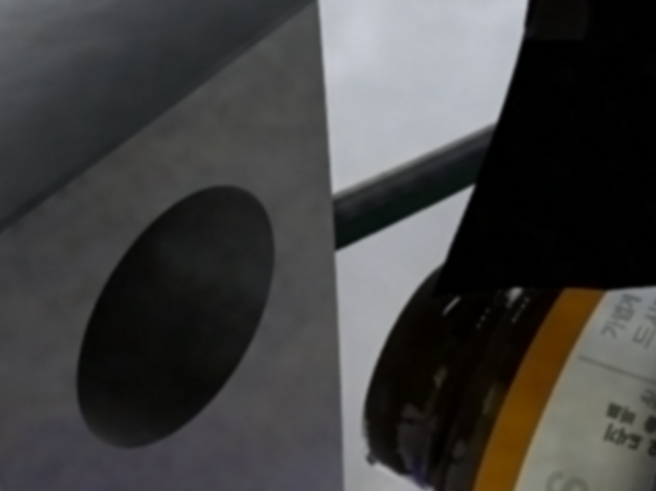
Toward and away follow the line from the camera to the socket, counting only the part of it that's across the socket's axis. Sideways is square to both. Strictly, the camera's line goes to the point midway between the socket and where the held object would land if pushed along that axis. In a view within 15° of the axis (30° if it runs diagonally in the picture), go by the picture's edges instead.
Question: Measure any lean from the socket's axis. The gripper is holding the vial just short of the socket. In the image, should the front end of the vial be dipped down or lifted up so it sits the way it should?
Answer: up
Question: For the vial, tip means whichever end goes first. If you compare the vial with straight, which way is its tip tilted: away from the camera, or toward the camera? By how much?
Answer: Away from the camera, 5 degrees
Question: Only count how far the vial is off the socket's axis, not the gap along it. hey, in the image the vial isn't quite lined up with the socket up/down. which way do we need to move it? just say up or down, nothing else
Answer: down
